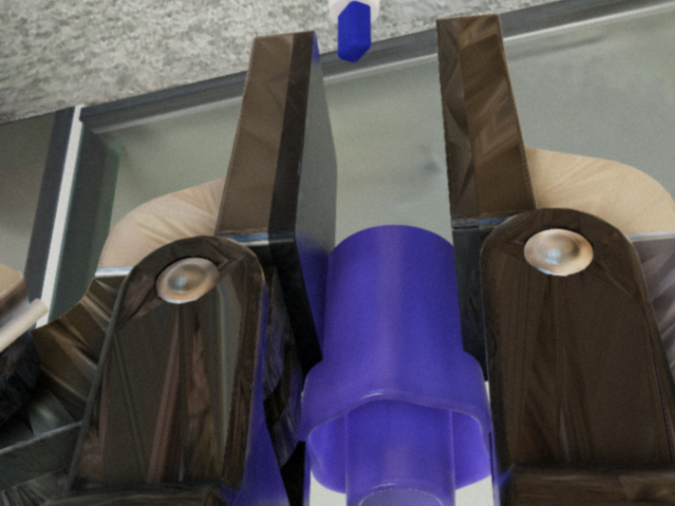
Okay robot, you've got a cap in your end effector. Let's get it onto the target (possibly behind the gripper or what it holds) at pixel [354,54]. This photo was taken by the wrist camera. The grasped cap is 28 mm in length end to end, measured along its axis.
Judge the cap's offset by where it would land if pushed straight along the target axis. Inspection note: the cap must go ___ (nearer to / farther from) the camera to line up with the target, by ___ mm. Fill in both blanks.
Farther from, 2.8 mm

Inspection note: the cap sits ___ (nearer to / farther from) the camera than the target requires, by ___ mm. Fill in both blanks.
Nearer to, 2.8 mm

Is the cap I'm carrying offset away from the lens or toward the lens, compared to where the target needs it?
It's offset toward the lens.

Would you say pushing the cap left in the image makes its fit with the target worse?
No

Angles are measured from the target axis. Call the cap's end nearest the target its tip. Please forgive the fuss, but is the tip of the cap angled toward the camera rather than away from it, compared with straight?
No

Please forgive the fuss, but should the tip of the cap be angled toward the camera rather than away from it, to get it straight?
Yes
